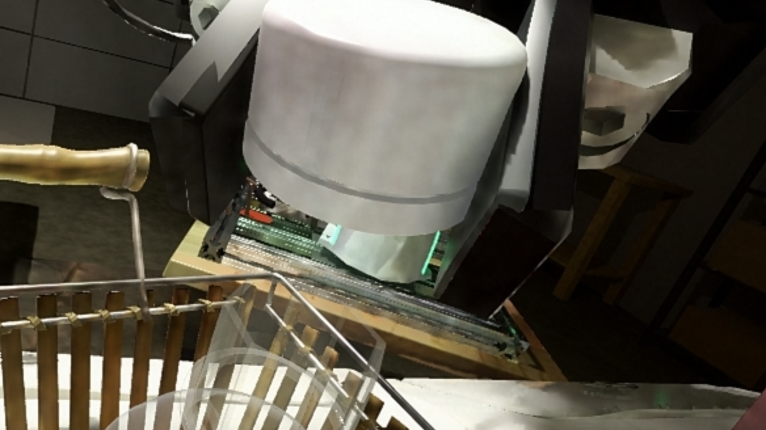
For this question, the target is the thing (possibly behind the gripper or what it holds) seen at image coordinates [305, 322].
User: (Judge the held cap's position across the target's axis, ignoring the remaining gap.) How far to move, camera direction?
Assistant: 3 mm away from the camera.
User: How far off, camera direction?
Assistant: 3 mm too close to the camera.
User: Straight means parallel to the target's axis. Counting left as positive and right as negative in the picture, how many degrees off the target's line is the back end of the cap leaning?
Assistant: 4.8°
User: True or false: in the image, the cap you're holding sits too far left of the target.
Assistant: True
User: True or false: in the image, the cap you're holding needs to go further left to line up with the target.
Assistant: False
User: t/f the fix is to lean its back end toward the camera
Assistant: false
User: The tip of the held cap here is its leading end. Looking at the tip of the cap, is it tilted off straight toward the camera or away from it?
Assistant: Away
